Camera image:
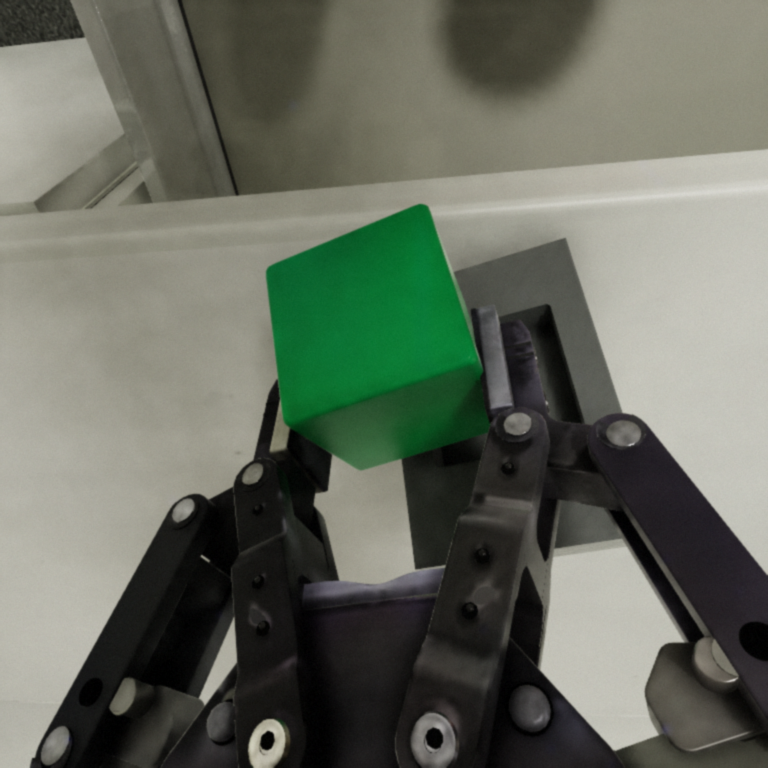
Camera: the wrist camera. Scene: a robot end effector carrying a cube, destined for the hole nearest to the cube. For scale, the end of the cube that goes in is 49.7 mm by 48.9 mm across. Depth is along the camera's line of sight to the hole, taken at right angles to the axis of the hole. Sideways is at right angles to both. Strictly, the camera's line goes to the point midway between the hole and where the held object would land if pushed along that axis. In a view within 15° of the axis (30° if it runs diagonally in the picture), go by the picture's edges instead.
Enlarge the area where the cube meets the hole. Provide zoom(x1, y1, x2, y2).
zoom(220, 160, 670, 610)
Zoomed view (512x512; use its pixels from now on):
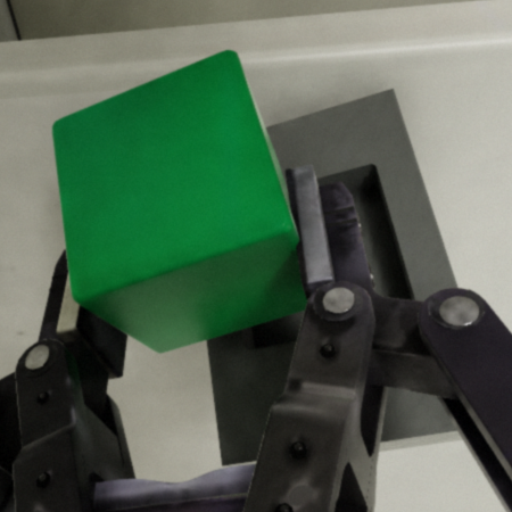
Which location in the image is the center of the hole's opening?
(311, 254)
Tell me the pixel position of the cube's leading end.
(219, 253)
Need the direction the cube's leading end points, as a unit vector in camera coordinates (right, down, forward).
[0.33, 0.38, 0.87]
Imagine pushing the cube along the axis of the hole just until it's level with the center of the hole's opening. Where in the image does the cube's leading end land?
(235, 273)
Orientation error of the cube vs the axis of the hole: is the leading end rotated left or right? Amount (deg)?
1° left
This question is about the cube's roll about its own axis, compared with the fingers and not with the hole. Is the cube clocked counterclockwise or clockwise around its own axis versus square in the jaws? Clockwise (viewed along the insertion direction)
Counterclockwise
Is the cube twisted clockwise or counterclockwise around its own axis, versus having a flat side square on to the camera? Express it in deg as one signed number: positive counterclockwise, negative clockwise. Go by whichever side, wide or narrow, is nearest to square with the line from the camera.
-20
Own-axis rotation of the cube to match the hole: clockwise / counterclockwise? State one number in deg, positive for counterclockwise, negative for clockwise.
-5
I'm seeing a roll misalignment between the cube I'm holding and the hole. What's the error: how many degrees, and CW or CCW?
5° CCW
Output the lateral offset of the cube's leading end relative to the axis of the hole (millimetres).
24.3
